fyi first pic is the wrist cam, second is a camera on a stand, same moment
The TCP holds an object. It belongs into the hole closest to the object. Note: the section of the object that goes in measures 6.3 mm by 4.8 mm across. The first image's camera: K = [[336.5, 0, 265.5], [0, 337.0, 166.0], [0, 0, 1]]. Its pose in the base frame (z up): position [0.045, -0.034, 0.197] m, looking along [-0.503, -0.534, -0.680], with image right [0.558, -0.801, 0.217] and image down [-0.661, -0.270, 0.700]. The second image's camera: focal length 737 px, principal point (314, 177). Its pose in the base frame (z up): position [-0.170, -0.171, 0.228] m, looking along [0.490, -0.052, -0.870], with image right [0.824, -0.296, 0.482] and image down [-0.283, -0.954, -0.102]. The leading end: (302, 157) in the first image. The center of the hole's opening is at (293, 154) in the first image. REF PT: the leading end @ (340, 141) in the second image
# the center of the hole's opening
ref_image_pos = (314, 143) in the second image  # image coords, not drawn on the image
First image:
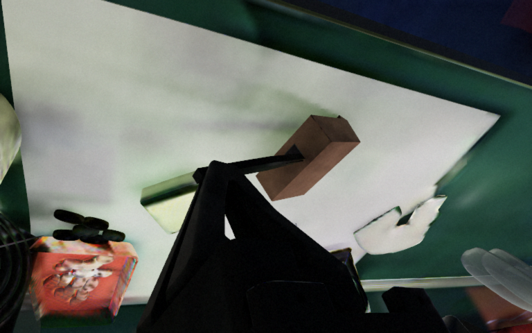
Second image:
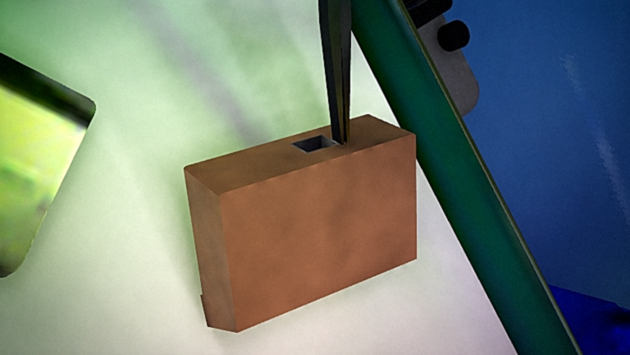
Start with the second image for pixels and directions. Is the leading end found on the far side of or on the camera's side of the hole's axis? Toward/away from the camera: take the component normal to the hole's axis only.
camera's side
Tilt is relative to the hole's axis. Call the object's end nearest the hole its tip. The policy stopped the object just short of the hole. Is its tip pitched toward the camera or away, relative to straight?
Its tip is pitched away from the camera.
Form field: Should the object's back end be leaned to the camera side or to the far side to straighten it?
The back end should be leaned 4° to the far side.
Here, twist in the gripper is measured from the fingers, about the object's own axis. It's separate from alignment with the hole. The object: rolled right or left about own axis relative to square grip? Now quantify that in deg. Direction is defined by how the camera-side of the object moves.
left, 3°
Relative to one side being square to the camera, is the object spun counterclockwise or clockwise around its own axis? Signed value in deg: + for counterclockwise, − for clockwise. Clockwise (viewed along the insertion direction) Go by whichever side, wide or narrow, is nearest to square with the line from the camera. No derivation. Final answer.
34
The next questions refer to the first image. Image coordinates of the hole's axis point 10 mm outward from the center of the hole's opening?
(284, 154)
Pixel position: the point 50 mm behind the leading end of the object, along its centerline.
(254, 165)
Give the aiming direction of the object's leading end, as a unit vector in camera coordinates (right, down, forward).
[0.62, -0.12, 0.78]
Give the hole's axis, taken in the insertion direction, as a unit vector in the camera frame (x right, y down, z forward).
[0.63, -0.05, 0.77]
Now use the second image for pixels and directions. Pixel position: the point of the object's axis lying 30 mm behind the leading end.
(336, 44)
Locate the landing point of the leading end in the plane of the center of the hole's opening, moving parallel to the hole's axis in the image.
(341, 146)
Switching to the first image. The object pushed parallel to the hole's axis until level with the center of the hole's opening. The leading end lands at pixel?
(303, 157)
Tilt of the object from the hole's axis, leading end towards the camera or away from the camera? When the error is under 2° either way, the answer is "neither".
neither
